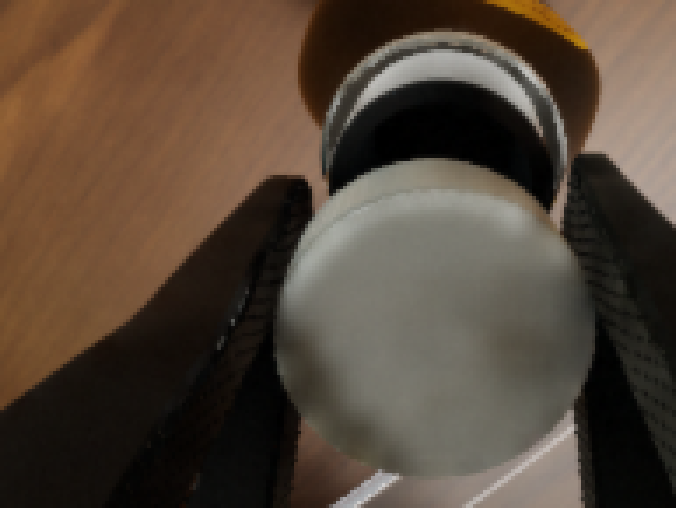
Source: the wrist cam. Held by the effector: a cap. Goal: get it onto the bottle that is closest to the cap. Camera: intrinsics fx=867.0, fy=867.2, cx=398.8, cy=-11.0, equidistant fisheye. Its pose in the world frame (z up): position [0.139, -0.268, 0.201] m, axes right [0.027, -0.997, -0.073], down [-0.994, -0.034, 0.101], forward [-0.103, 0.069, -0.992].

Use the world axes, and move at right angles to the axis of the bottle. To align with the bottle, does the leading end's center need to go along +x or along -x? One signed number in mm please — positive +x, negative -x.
10.6
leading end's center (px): (431, 298)
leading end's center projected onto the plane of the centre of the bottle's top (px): (433, 280)
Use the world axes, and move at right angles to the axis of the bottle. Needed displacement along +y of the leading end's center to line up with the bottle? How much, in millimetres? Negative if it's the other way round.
-0.3
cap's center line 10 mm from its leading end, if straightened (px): (427, 343)
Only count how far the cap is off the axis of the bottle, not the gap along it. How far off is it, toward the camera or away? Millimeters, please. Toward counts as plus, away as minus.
-10.6 mm
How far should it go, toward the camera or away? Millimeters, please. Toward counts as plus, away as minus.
+10.6 mm
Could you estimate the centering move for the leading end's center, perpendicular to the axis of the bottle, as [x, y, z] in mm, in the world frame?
[10.6, -0.3, 0.0]
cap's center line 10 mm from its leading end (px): (434, 330)
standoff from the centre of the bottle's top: 4.7 mm
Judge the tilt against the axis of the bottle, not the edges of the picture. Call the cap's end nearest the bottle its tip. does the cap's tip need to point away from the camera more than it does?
no
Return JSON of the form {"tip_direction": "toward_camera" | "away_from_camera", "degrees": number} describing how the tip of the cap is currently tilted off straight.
{"tip_direction": "away_from_camera", "degrees": 8}
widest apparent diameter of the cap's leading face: 286 px
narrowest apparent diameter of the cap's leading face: 265 px
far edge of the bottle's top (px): (431, 295)
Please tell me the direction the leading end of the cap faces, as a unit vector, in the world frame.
[-0.14, 0.06, -0.99]
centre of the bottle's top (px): (440, 191)
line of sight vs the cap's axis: 18°
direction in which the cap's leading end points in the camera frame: [0.01, 0.04, 1.00]
